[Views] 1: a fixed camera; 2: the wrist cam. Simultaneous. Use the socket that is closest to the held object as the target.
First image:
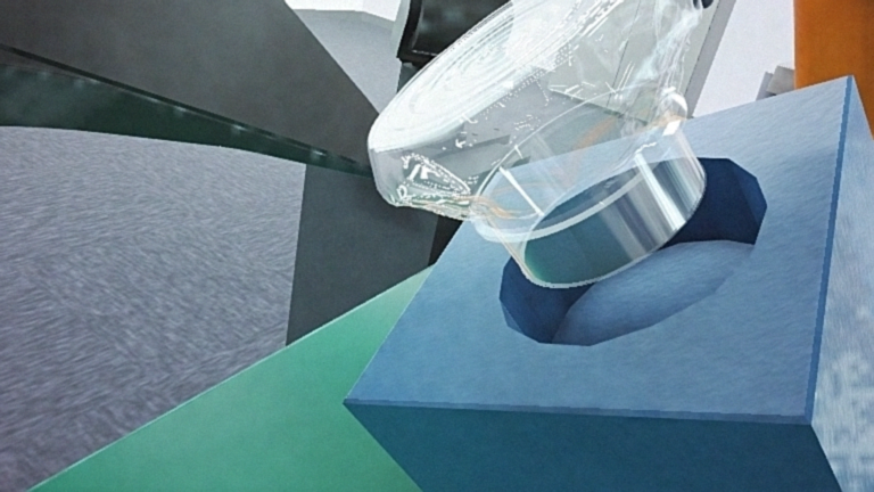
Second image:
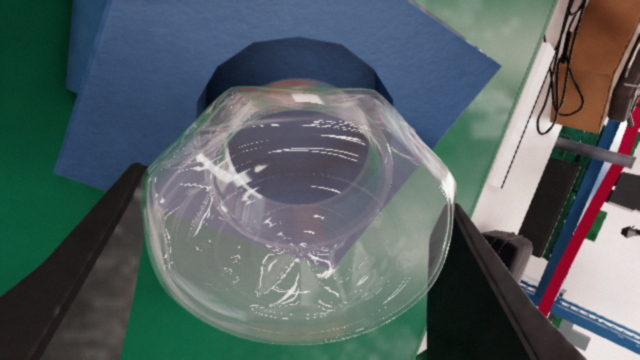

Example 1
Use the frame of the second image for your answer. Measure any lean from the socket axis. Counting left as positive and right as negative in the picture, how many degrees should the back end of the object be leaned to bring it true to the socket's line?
-3°
